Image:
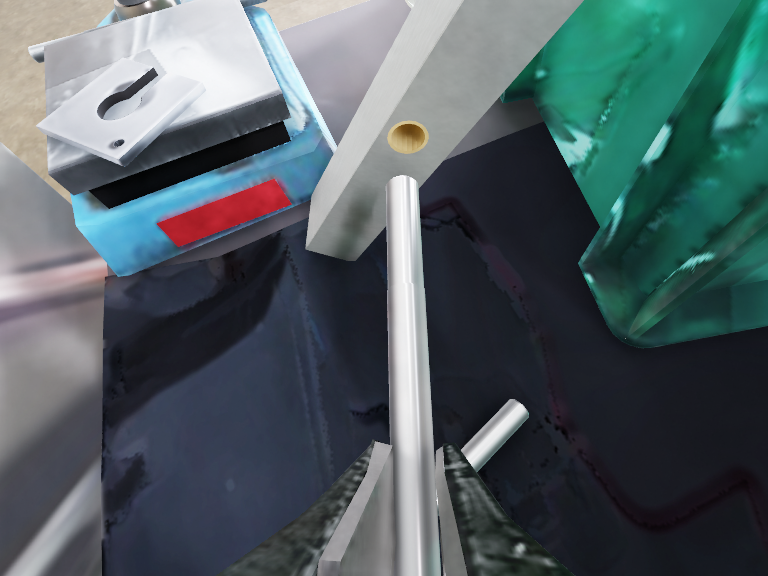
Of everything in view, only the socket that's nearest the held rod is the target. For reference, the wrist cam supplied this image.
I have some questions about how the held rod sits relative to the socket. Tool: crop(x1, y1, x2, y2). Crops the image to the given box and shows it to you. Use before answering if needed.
crop(230, 50, 500, 320)
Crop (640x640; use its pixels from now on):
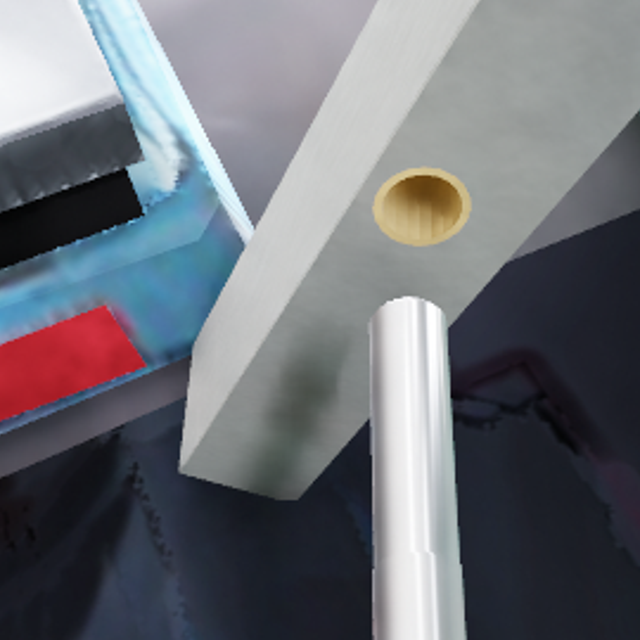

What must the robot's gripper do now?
Swing the held rod's tail end 6.3° to the near side, pivoting on its leading end. Move the held rod 2.3 mm right and 1.7 mm to the far side. Then push it straight in.

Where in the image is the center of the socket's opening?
(421, 208)

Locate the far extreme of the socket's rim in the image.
(422, 239)

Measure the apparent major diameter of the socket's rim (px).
80

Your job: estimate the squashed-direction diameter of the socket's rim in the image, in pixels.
64

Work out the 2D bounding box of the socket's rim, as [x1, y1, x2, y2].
[382, 175, 462, 239]

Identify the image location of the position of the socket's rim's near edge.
(421, 174)

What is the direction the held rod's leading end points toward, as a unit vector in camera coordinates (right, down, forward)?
[-0.01, -0.93, 0.37]

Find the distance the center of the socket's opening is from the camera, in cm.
14.2 cm

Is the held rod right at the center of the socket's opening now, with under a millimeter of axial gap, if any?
no

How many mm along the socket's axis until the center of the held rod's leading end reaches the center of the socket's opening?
21.8 mm

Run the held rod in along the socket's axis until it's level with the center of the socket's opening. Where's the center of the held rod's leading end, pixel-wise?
(405, 199)
